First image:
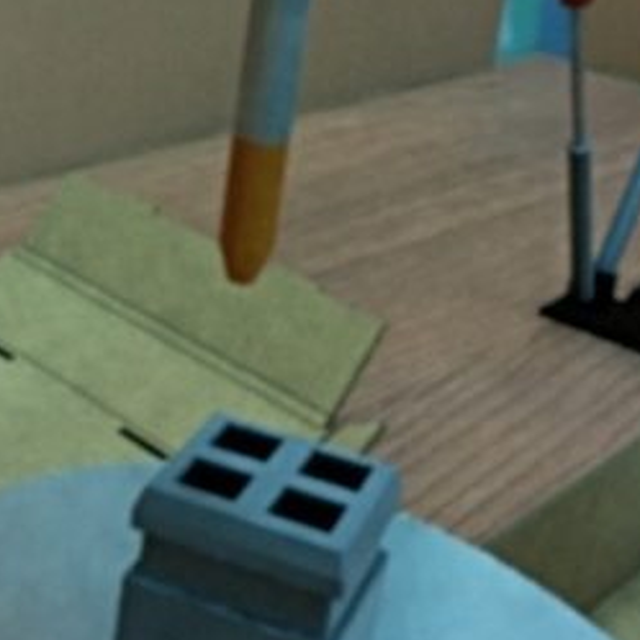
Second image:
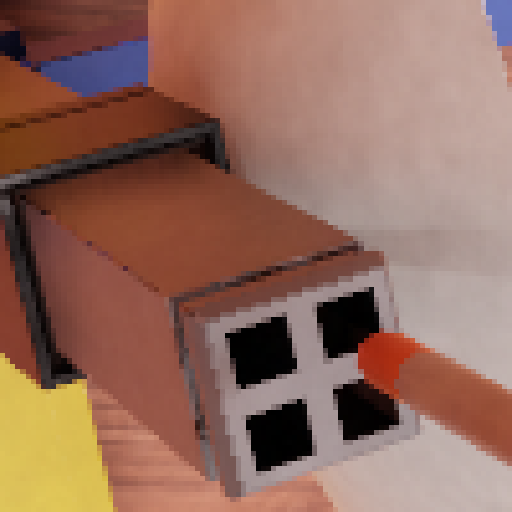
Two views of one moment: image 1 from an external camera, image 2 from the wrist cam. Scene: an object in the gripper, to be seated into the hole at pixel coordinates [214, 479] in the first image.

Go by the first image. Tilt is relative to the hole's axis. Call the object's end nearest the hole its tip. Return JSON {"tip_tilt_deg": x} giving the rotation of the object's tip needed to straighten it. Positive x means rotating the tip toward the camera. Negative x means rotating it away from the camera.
{"tip_tilt_deg": -2.6}
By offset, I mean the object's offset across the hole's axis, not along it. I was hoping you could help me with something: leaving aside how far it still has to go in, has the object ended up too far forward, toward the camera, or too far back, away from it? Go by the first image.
back
